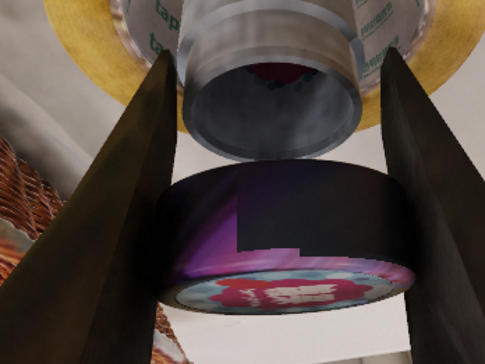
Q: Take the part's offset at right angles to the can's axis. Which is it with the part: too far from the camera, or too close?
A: Too far from the camera, 1.3 mm.
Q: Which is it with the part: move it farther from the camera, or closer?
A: Move it closer to the camera, 1.3 mm.
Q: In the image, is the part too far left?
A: No
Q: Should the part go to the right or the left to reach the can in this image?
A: The left
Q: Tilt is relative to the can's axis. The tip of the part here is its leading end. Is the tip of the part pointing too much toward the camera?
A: Yes
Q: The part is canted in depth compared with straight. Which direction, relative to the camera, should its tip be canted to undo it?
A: Away from the camera
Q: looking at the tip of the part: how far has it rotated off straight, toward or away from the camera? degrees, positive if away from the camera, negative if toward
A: -10°
